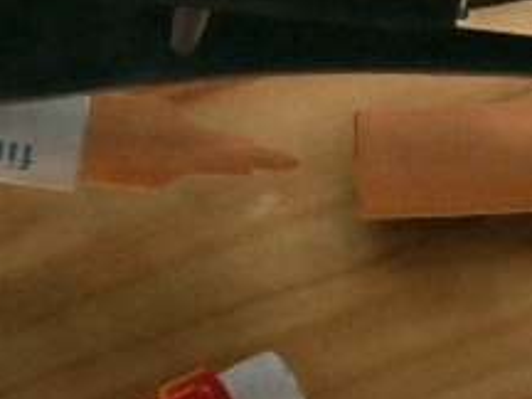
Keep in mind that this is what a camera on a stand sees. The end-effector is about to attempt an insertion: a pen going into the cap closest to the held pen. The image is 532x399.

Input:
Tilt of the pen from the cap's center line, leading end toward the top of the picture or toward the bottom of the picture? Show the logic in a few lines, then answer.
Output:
Leading end at (297, 163)
20 mm back along its center line: (119, 140)
If it were straight, that would be at (118, 169)
The difference has a component of 28.8 px toward the top of the picture
At about 9.0 px/mm, that's 28.8 / 9.0 = 3.2 mm
Its back end leans asin(3.2 / 20) = 9° that way, so its leading end points toward the bottom of the picture
=> Down
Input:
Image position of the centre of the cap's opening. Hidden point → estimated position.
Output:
(357, 163)
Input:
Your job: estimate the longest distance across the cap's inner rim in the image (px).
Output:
96
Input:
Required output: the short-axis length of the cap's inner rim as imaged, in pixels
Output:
5
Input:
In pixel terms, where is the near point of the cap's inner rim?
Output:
(354, 163)
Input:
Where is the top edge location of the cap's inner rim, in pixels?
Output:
(355, 114)
